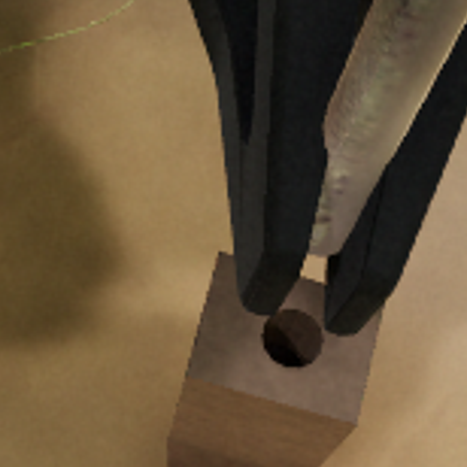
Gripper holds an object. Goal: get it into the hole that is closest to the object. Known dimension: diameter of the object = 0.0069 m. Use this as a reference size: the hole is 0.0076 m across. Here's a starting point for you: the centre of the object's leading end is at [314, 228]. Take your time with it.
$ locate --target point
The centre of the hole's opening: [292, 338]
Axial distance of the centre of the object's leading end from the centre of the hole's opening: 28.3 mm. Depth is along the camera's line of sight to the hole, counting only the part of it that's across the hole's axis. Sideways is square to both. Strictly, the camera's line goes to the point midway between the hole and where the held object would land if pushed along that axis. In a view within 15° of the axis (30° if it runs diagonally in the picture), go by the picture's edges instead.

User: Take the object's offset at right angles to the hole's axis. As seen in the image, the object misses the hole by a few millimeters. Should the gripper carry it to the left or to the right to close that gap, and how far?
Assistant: To the right, 3 mm
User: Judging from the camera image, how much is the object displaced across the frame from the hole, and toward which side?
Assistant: 3 mm toward the left
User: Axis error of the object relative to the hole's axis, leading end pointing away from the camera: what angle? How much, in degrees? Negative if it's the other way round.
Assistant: -10
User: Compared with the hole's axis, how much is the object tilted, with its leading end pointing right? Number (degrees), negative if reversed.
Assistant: 0
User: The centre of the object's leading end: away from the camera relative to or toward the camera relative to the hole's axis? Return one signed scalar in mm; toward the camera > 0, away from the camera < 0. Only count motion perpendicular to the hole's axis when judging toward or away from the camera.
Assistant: -1
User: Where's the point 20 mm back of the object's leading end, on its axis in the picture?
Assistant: [373, 105]
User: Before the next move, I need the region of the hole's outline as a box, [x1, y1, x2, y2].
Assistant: [261, 309, 323, 367]
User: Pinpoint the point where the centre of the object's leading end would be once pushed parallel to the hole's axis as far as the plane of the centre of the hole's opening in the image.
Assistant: [273, 318]
